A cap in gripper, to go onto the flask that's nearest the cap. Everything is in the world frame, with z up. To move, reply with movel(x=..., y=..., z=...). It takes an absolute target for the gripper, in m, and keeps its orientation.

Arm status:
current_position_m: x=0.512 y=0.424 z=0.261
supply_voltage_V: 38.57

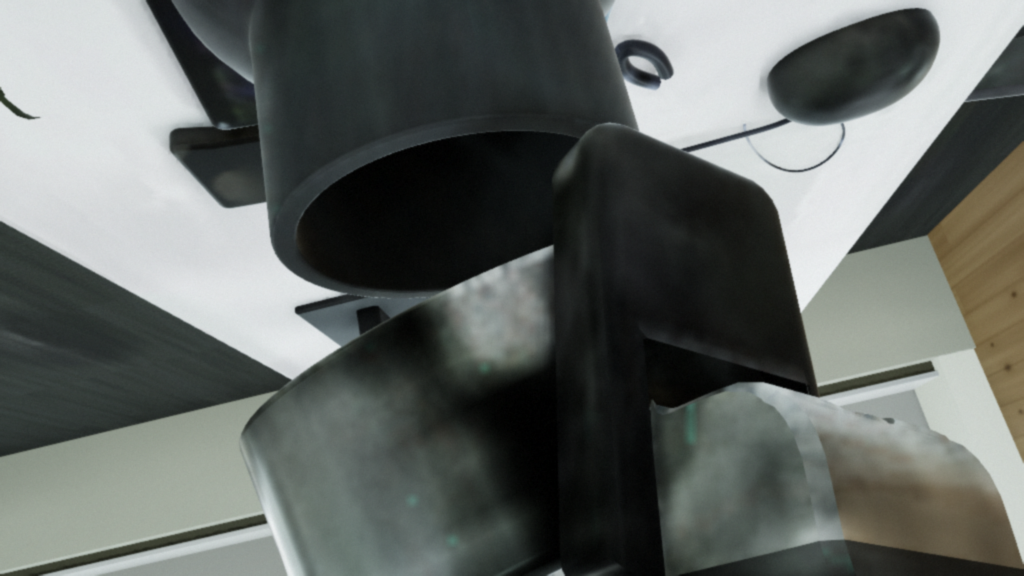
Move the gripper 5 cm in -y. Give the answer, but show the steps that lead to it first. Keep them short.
Now at x=0.512 y=0.424 z=0.261
Move by x=0.000 y=-0.050 z=0.000
x: 0.512 + 0.000 = 0.512
y: 0.424 - 0.050 = 0.374
z: 0.261 + 0.000 = 0.261
Answer: movel(x=0.512, y=0.374, z=0.261)
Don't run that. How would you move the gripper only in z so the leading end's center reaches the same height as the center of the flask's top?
movel(x=0.512, y=0.424, z=0.244)
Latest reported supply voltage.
38.57 V
